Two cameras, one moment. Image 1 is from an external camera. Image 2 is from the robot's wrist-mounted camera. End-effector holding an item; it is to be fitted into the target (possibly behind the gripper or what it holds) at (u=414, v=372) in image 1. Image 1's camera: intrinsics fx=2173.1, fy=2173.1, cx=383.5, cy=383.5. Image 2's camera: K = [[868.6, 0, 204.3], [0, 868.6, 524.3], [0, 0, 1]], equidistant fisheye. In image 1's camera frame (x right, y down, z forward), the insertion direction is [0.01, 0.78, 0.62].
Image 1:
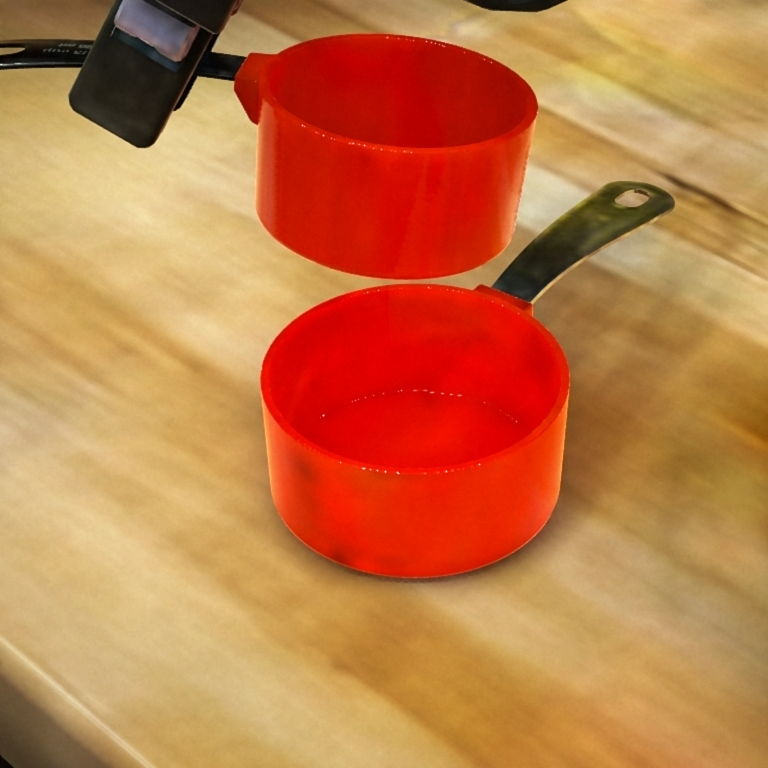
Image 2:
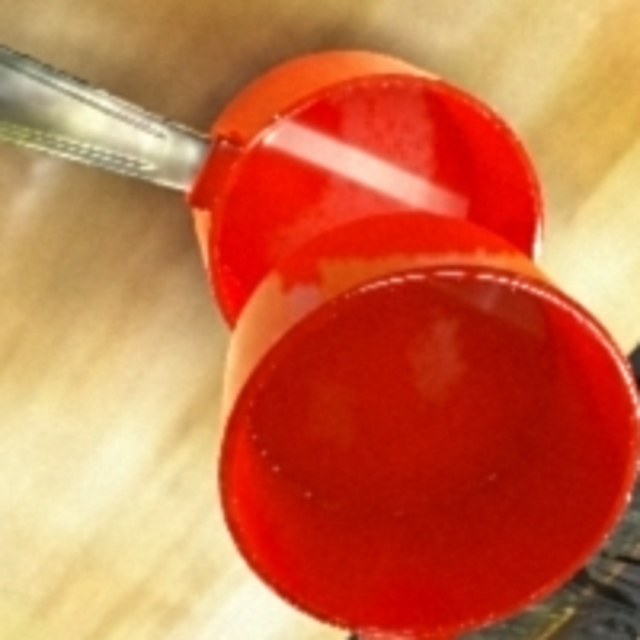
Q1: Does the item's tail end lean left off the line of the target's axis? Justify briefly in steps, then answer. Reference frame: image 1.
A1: Leading end at (383, 219)
30 mm back along its center line: (397, 99)
If it were straight, that would be at (382, 105)
The difference has a component of 14.8 px right
At about 4.53 px/mm, that's 14.8 / 4.53 = 3.3 mm
Its tail end leans asin(3.3 / 30) = 6° that way, so its leading end points left
Answer: No
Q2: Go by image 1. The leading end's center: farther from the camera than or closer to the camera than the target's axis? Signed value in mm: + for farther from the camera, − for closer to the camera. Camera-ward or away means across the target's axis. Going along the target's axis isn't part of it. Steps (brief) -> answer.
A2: Image 1: leading end at (383, 219), target at (414, 372)
Image 2: leading end at (399, 377), target at (385, 247)
Let g be the gap along the axis, d the offset away from image 1's camera, and s the offset to the right in image 1
s ≈ -6.9 mm
In image 1 it looks 35.2 mm out along the axis: 0.79 g + 0.62 d + 0.01 s = 35.2
In image 2 it looks -11.7 mm across the axis (right is positive): -0.86 d + 0.51 s = -11.7
Solving: g = 37.2 mm, d = 9.5 mm
Answer: +9.5
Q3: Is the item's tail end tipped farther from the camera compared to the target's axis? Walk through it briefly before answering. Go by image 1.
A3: Leading end at (383, 219)
30 mm back along its center line: (397, 99)
If it were straight, that would be at (382, 105)
The difference has a component of 8.0 px farther from the camera
At about 2.35 px/mm, that's 8.0 / 2.35 = 3.4 mm
Its tail end leans asin(3.4 / 30) = 7° that way, so its leading end points closer to the camera
Answer: Yes
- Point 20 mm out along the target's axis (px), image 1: (414, 304)
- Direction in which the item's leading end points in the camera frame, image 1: [-0.10, 0.85, 0.52]
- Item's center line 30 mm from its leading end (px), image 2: (438, 469)
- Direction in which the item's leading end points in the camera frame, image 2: [0.00, -0.58, 0.82]
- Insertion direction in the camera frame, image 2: [-0.13, -0.64, 0.76]
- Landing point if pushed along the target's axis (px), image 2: (343, 285)
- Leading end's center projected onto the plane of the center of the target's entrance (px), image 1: (385, 348)
